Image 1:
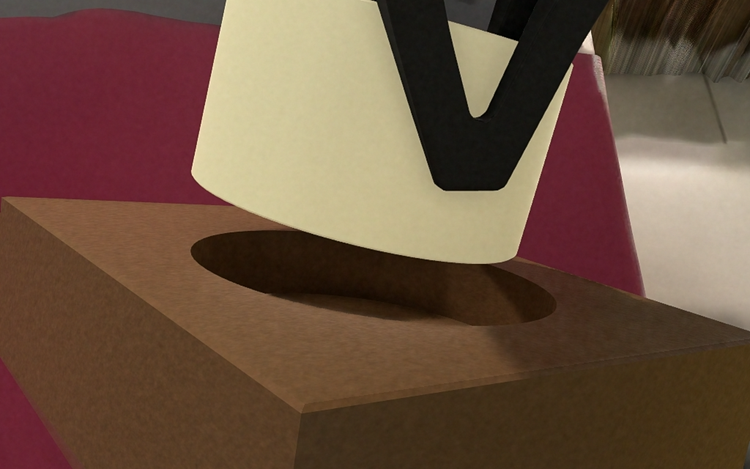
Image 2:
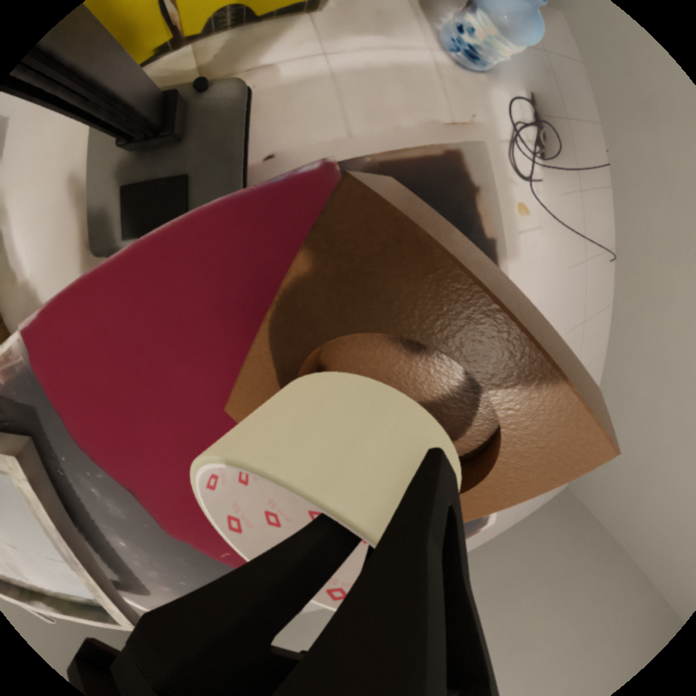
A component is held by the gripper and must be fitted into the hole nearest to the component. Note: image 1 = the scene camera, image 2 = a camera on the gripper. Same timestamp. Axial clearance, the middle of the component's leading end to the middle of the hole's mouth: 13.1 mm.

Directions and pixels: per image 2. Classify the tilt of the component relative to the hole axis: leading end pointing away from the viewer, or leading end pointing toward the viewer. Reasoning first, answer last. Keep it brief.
If it were straight, the component would be seen about 57° from end-on
It's seen about 50° from end-on
Its rear end leans 57 - 50 = 7° toward the viewer, so its leading end points away from the viewer
So: away

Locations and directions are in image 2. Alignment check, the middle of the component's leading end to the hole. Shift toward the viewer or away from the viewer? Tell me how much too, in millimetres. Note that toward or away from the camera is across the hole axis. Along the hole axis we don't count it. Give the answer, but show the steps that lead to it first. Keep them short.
Image 2: leading end at (355, 465), hole at (388, 434)
Image 1: leading end at (356, 207), hole at (374, 269)
Let g be the gap along the axis, d the offset away from image 2's camera, and s the offset to the right in image 2
s ≈ -5.4 mm
In image 2 it looks 17.4 mm out along the axis: 0.75 g + 0.66 d + 0.02 s = 17.4
In image 1 it looks -7.1 mm across the axis (right is positive): -0.85 d - 0.52 s = -7.1
Solving: g = 13.1 mm, d = 11.7 mm
So: 11.7 mm toward
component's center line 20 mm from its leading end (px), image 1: (375, 132)
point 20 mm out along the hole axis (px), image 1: (387, 189)
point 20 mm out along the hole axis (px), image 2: (368, 470)
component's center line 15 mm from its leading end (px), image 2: (339, 490)
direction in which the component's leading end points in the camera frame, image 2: [0.42, -0.36, 0.83]
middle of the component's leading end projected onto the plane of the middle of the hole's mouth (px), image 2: (368, 443)
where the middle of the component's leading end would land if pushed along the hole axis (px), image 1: (349, 256)

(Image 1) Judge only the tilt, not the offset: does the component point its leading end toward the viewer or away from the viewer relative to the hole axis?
away

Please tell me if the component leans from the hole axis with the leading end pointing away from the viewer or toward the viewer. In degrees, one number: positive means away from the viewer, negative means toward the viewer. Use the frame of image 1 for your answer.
3

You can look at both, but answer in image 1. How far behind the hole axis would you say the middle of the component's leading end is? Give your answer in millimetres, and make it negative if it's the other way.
10.7

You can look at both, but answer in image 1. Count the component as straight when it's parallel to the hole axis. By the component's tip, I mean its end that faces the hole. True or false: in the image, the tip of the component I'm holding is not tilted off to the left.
False

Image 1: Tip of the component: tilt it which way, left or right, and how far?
6° to the right
